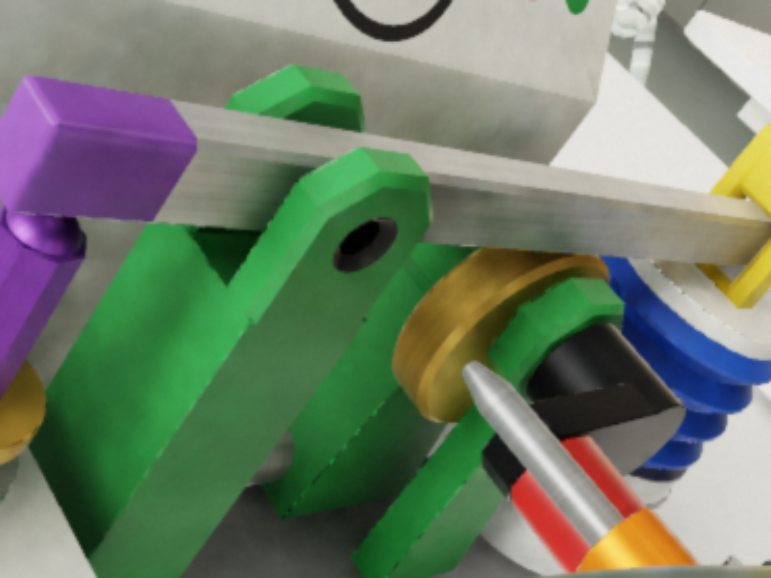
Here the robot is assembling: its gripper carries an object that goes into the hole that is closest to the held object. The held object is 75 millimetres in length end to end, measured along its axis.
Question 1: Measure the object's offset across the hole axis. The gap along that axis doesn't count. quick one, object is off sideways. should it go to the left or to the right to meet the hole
to the left
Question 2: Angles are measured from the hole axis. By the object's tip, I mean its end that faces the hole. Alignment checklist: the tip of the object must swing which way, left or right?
right
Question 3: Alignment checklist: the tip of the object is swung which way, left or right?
left
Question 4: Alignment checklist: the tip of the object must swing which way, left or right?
right
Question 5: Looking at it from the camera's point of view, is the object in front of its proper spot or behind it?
behind
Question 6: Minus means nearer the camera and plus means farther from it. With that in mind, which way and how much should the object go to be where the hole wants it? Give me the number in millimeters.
-18.3 mm
